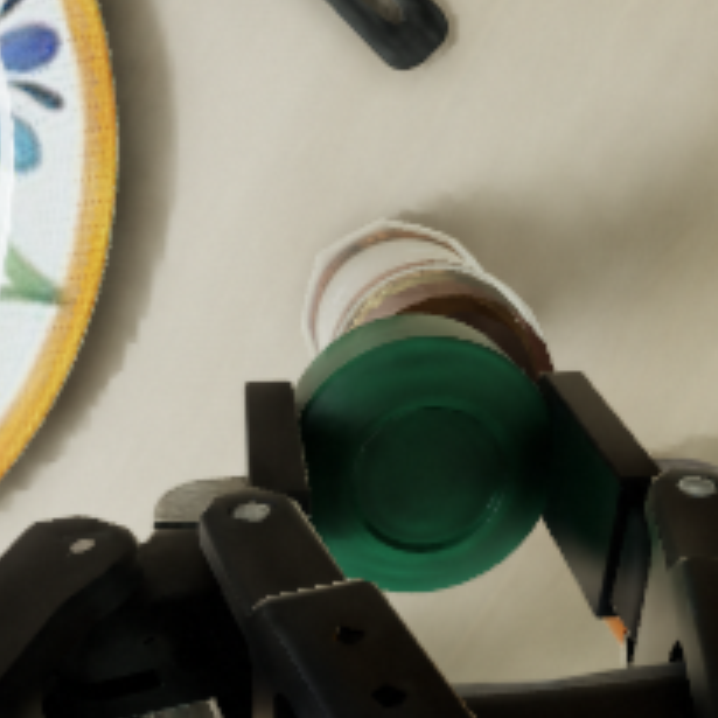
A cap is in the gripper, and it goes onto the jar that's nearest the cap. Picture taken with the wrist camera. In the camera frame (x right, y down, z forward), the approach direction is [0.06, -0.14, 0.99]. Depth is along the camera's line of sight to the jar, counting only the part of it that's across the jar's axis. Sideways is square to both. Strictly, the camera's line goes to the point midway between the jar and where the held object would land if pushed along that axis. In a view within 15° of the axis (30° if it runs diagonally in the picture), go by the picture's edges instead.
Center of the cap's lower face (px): (407, 434)
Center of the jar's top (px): (453, 400)
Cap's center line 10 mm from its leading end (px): (418, 457)
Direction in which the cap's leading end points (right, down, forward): [0.01, -0.24, 0.97]
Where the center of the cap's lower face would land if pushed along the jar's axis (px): (404, 427)

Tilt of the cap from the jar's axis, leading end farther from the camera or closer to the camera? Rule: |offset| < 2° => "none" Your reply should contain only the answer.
Closer

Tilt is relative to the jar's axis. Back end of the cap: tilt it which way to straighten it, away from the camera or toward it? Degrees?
Toward the camera, 6°

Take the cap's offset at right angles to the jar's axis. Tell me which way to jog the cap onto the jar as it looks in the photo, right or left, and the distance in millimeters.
Right, 9 millimeters

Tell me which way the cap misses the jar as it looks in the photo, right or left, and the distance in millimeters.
Left, 9 millimeters
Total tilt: 6°
